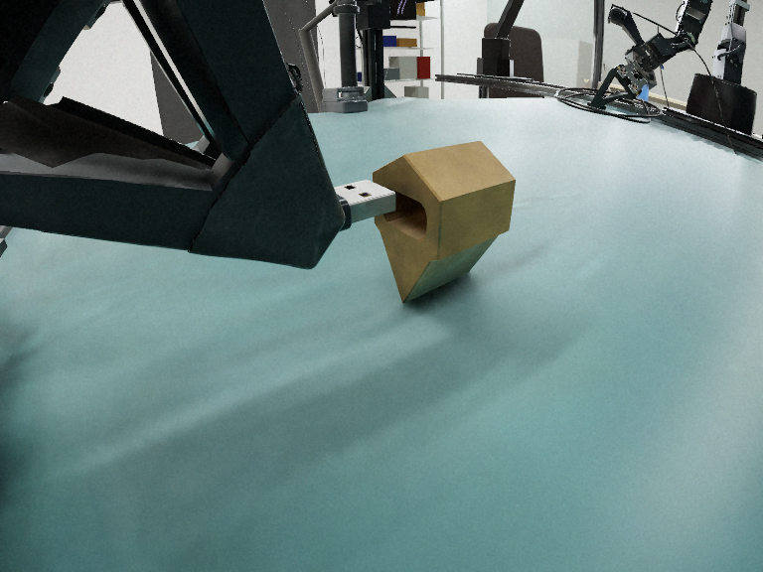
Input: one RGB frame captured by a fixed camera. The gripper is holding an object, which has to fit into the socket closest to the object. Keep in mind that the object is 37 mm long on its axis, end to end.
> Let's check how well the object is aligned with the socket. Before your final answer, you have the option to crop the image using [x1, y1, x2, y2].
[290, 120, 450, 280]
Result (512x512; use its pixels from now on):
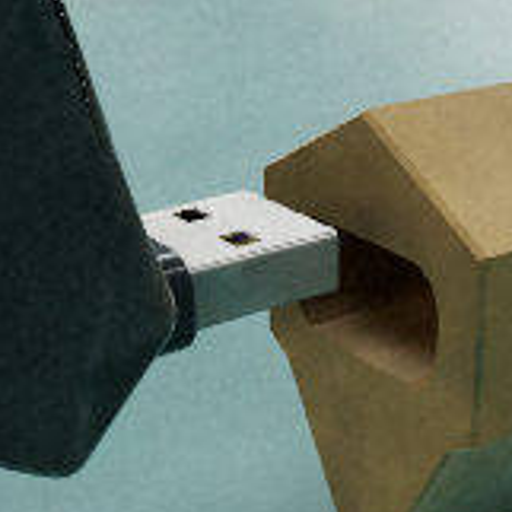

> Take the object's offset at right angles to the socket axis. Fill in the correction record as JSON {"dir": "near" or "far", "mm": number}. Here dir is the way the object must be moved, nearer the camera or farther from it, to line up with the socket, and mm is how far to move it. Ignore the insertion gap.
{"dir": "far", "mm": 0.6}

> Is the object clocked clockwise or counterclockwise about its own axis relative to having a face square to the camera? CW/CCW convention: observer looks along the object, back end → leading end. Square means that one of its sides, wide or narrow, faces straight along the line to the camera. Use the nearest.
Clockwise
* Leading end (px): (287, 238)
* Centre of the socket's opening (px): (360, 299)
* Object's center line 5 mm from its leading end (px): (228, 253)
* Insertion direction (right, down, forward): [0.81, -0.35, 0.47]
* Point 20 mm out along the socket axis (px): (124, 377)
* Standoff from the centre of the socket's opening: 5.0 mm
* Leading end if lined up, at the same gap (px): (306, 316)
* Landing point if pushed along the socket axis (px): (342, 222)
